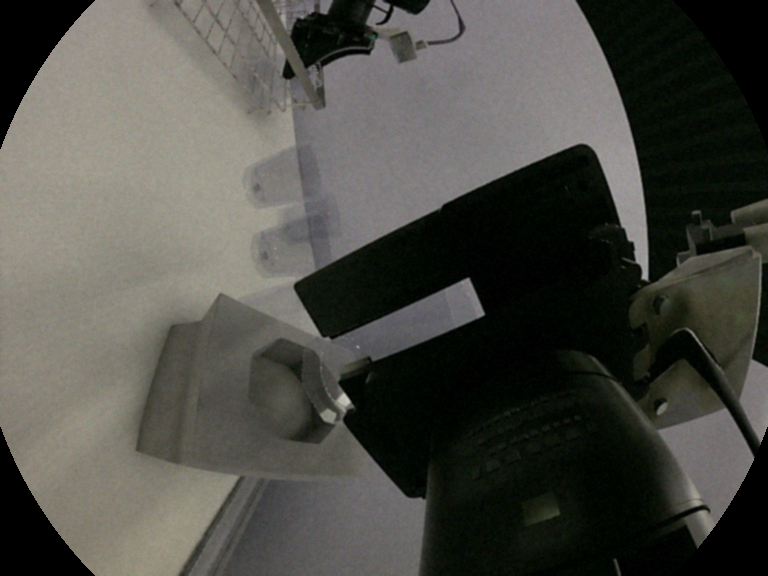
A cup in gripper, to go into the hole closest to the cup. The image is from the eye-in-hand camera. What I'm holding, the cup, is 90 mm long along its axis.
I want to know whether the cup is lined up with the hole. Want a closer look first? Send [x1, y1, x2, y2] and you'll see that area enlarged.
[180, 260, 430, 510]
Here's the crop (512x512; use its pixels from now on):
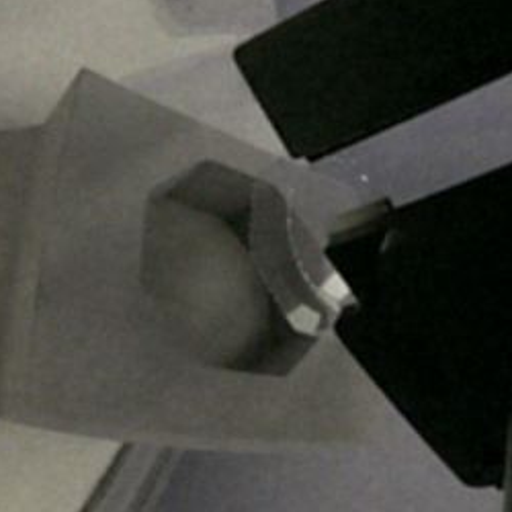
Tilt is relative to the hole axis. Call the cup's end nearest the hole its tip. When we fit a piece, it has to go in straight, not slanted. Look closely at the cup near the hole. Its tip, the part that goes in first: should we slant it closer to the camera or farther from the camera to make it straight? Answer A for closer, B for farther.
B
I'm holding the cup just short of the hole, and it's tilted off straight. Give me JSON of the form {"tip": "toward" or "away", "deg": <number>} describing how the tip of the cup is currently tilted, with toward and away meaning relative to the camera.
{"tip": "toward", "deg": 3}
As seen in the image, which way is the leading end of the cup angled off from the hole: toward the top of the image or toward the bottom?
top
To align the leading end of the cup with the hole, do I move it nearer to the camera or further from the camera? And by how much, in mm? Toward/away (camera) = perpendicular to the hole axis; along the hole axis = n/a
Nearer, 13.7 mm
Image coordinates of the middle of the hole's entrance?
(242, 265)
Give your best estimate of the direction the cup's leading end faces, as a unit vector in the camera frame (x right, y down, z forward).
[-0.84, 0.38, 0.37]
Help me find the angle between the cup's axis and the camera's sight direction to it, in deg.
53°
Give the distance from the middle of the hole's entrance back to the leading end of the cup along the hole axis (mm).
23.2 mm
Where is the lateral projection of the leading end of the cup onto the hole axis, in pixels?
(286, 240)
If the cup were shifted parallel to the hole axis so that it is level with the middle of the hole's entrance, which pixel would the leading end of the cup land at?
(278, 266)
